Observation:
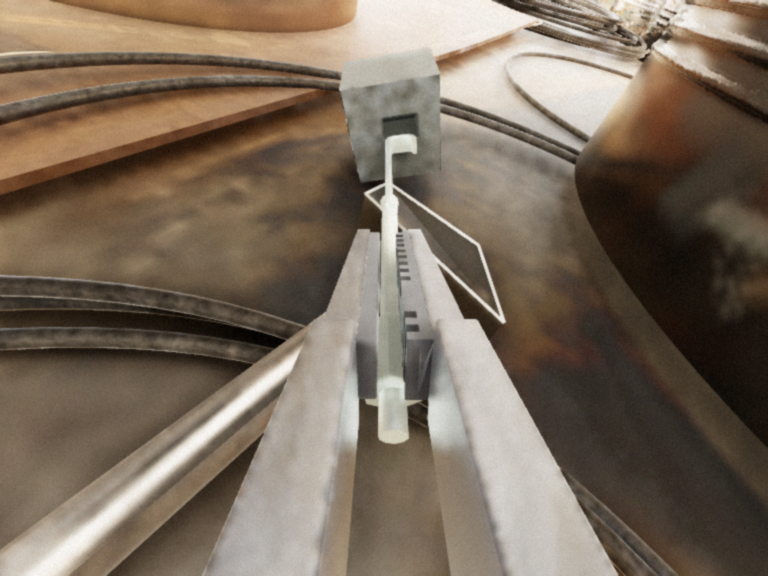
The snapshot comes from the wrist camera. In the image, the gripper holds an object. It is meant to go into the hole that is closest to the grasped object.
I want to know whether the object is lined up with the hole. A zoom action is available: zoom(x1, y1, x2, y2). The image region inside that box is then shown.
zoom(320, 90, 450, 220)
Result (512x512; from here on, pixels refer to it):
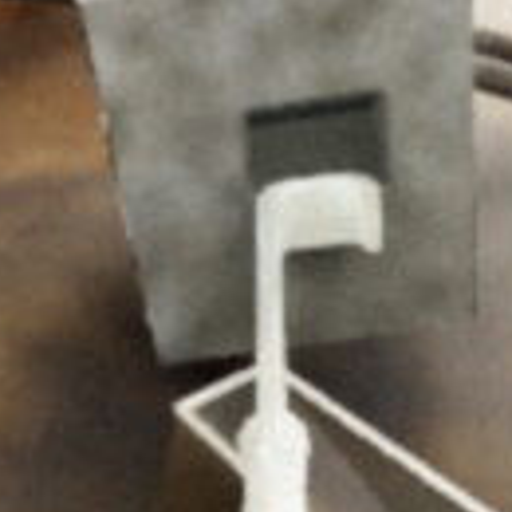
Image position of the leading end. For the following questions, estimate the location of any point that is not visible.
(318, 208)
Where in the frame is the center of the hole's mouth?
(315, 148)
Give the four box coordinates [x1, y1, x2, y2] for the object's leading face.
[268, 168, 367, 247]
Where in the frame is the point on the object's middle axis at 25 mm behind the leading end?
(325, 281)
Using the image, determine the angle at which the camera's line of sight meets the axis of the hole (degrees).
24
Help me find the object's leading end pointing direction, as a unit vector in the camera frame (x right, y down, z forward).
[0.00, -0.66, 0.75]
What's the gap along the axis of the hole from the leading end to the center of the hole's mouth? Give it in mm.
2.7 mm
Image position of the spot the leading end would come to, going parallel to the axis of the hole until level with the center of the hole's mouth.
(317, 198)
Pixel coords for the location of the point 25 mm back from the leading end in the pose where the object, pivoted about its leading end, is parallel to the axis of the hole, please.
(329, 311)
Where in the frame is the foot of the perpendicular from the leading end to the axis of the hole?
(316, 157)
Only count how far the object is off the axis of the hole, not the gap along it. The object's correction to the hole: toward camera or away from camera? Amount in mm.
Toward camera, 6.5 mm.
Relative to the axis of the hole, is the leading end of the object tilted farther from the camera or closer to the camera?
Farther
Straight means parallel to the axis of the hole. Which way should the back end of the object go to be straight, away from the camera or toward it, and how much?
Away from the camera, 8 degrees.
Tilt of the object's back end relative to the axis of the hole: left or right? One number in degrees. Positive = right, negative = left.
0
